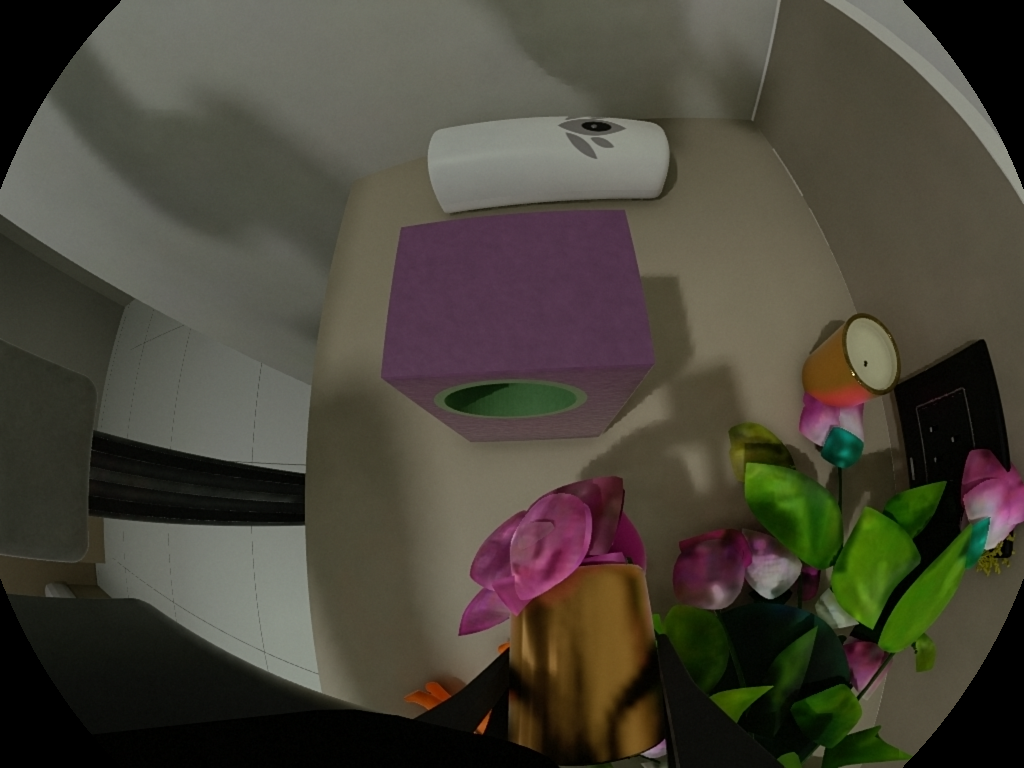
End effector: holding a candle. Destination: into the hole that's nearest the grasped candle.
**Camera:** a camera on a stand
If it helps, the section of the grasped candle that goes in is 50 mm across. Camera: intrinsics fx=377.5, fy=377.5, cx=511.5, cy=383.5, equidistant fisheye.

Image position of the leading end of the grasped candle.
(577, 575)

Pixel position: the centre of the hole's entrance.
(510, 402)

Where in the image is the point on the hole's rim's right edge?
(576, 399)

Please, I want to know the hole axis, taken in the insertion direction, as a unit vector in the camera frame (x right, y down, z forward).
[-0.02, -0.96, 0.29]

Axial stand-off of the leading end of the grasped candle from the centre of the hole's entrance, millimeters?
65.4 mm

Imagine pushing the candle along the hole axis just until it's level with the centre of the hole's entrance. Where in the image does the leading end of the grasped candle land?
(570, 397)

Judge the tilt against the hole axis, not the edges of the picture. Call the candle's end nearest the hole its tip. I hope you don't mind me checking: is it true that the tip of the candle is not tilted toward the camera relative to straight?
Yes

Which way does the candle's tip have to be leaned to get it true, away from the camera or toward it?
Toward

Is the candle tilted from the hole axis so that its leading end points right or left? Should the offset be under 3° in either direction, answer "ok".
ok

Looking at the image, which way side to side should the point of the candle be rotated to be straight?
Right

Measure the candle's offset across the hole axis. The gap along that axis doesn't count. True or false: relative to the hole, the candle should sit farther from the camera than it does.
True

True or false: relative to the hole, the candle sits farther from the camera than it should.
False
